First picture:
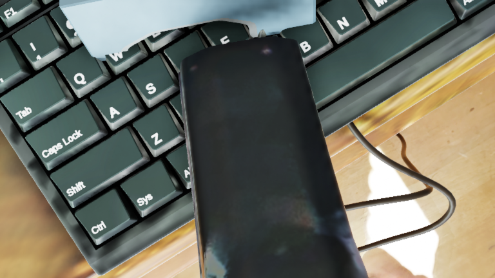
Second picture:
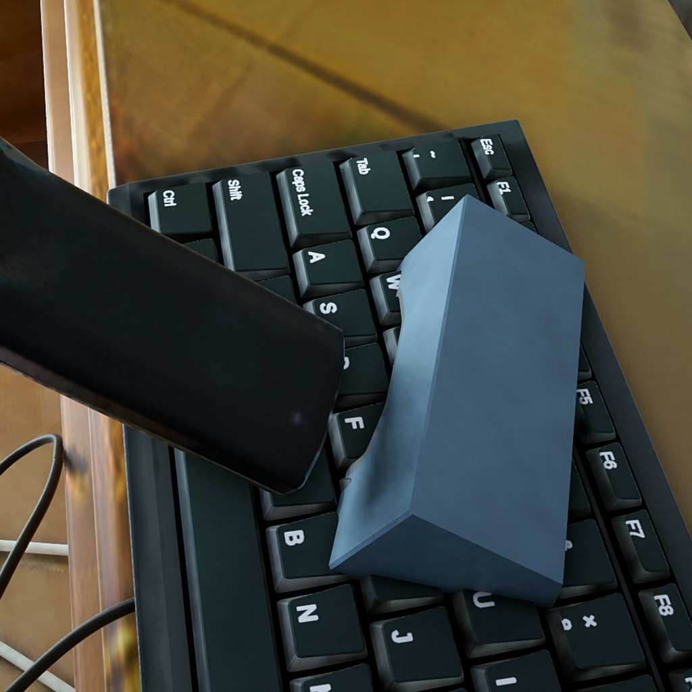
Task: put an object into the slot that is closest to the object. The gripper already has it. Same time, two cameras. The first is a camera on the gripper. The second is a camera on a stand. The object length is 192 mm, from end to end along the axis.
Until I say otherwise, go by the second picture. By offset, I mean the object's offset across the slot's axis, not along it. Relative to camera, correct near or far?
Far

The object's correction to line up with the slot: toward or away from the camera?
Away

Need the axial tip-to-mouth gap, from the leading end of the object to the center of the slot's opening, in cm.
1.26 cm

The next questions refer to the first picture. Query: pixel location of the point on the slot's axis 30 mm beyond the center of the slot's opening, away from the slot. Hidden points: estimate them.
[191, 99]

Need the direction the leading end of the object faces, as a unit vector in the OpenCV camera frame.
[-0.14, -0.83, 0.54]

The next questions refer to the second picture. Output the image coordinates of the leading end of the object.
[327, 407]

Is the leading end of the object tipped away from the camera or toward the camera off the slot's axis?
away

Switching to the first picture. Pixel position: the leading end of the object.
[235, 49]

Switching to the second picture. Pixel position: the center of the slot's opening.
[377, 370]

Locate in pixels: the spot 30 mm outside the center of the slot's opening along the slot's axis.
[277, 319]

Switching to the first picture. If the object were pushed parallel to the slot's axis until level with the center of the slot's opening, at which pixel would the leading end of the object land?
[231, 26]

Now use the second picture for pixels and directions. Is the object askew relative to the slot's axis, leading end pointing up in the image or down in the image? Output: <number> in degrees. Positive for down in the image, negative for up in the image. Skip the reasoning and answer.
+2

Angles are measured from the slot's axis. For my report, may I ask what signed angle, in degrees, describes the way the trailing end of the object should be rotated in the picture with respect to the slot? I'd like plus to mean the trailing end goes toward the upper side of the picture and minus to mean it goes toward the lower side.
-2°

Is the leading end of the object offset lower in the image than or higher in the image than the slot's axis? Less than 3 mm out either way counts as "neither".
lower

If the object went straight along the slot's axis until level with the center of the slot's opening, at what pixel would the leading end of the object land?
[371, 428]

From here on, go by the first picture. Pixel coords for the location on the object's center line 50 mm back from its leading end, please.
[253, 153]

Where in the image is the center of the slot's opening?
[185, 42]

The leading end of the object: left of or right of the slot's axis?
right

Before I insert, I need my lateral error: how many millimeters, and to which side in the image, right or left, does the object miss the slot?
20.4 mm, right

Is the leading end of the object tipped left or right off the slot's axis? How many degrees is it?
0 degrees
